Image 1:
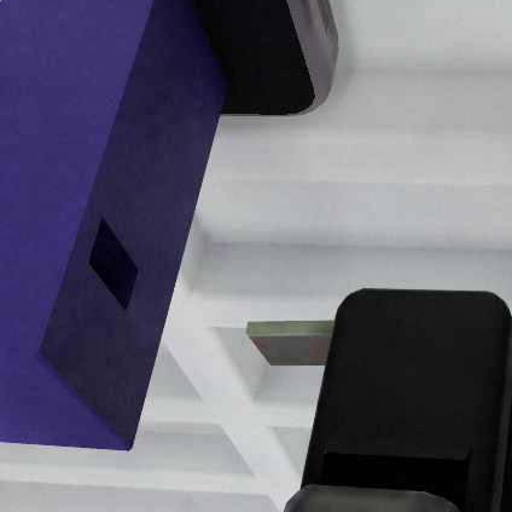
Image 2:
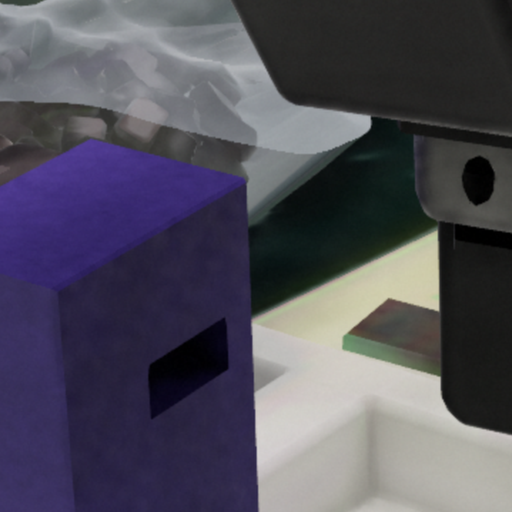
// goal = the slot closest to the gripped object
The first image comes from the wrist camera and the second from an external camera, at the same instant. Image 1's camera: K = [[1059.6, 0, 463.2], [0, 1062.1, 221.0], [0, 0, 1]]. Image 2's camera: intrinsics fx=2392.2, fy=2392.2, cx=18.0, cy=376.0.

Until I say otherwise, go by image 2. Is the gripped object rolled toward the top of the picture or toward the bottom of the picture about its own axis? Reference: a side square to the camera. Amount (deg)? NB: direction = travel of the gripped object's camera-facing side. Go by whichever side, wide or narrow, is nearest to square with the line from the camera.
Down, 32 degrees
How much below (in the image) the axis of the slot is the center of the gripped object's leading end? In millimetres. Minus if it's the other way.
-11
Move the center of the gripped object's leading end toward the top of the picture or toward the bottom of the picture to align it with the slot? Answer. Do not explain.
Down
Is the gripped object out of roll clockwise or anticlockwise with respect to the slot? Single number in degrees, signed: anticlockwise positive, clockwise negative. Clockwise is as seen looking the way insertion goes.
1
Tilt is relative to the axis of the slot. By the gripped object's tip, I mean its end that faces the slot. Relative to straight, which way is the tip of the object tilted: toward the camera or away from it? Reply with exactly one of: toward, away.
toward
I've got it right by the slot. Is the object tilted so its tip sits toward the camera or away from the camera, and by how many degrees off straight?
Tip toward the camera, 5°
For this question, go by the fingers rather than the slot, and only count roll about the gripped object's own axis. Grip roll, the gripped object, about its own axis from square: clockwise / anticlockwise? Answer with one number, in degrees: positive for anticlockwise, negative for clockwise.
1
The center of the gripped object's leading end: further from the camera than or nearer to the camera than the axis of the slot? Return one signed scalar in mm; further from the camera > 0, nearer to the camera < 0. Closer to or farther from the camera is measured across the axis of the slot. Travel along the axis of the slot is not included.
-5
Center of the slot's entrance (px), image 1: (114, 265)
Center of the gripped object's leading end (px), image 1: (258, 344)
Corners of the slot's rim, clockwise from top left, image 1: (102, 216), (138, 269), (126, 312), (88, 261)
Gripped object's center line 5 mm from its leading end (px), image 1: (294, 344)
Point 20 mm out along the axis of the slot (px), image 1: (250, 272)
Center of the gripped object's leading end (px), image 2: (364, 322)
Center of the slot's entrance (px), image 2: (189, 367)
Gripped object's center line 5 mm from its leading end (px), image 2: (405, 333)
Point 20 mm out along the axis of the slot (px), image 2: (328, 412)
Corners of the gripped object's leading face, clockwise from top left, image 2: (342, 333), (386, 296), (386, 312), (342, 349)
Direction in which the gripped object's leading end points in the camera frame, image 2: [-0.81, -0.25, 0.54]
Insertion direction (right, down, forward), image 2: [-0.75, -0.26, 0.61]
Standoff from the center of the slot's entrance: 24 mm
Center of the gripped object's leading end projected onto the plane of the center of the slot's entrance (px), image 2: (193, 273)
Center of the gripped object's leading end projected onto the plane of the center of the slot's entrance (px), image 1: (87, 334)
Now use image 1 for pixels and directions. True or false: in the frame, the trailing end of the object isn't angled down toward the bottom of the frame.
True
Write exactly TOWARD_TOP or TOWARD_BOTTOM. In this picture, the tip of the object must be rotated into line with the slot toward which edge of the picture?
TOWARD_TOP
